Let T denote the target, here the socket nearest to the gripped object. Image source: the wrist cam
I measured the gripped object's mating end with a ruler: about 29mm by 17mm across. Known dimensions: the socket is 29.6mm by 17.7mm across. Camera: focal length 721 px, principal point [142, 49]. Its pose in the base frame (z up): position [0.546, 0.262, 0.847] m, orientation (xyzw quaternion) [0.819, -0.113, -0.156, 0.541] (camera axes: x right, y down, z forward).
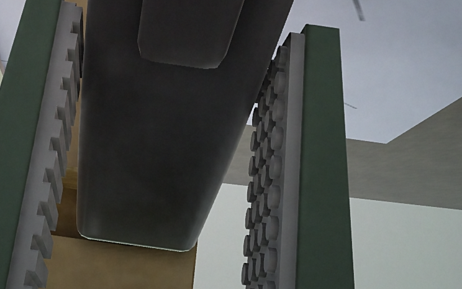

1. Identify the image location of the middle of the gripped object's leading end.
[138, 213]
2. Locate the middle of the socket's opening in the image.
[90, 204]
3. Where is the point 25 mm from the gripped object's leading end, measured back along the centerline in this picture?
[147, 172]
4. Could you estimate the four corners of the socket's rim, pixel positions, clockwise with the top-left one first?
[38, 161], [152, 178], [143, 248], [25, 231]
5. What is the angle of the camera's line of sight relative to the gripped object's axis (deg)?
21
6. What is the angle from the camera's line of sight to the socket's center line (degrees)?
9
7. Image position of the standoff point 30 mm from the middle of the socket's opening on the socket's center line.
[91, 181]
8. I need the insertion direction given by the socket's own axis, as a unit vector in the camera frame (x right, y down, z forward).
[-0.07, 0.36, 0.93]
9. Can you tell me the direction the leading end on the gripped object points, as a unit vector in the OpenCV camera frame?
[-0.08, 0.55, 0.83]
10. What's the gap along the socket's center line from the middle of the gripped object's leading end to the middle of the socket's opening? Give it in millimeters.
Hard to tell from nearly end-on: about 0 to 9 mm. A look from the side would help.
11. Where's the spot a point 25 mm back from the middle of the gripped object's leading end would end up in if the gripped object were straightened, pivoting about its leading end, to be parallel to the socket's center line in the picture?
[146, 196]
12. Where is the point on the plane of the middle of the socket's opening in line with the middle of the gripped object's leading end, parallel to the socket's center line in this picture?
[136, 217]
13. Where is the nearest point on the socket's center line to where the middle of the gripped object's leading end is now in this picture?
[90, 200]
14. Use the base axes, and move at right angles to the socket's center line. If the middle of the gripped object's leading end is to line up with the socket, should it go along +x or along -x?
-x
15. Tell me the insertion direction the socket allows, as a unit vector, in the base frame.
[-0.42, -0.91, 0.00]
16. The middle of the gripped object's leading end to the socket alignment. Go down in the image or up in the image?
Up
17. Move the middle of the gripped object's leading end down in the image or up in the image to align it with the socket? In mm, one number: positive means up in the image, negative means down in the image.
3.2
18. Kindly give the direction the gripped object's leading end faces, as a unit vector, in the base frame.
[-0.40, -0.89, 0.21]
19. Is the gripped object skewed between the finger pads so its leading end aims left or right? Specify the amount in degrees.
0°
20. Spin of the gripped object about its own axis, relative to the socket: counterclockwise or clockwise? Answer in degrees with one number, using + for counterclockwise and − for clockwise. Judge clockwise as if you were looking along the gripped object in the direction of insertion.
0
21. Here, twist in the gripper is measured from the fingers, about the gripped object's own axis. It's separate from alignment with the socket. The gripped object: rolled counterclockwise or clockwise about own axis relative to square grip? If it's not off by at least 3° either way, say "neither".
neither
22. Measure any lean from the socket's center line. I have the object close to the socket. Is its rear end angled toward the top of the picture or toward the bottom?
Top
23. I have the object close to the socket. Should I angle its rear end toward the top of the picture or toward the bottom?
Bottom
